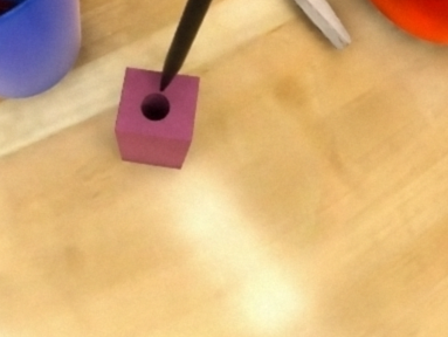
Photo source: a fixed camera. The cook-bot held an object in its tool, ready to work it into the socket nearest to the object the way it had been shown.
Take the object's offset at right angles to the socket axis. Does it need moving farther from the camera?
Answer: No.
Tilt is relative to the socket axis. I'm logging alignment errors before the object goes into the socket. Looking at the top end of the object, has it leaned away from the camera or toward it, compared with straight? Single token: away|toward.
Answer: away
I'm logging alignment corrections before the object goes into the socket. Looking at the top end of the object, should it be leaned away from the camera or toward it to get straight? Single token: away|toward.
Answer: toward
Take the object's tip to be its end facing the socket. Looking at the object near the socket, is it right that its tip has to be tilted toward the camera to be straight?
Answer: No
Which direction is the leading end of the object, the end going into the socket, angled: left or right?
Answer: left
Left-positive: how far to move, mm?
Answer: 1.8 mm
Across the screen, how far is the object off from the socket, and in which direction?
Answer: 1.8 mm to the right
